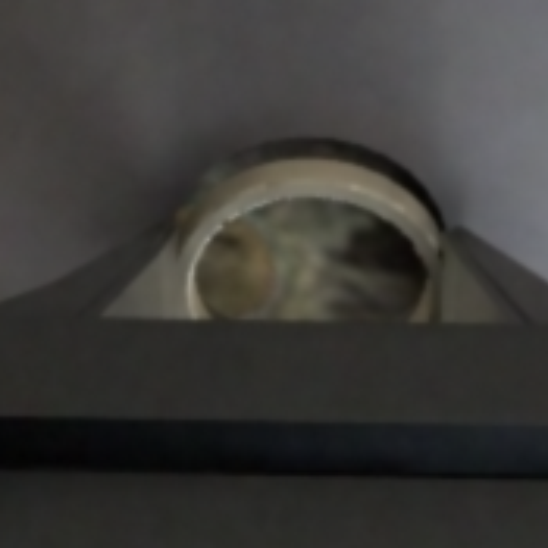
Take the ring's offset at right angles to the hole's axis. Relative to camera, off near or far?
Far
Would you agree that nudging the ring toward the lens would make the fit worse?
No
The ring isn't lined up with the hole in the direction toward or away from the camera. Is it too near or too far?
Too far
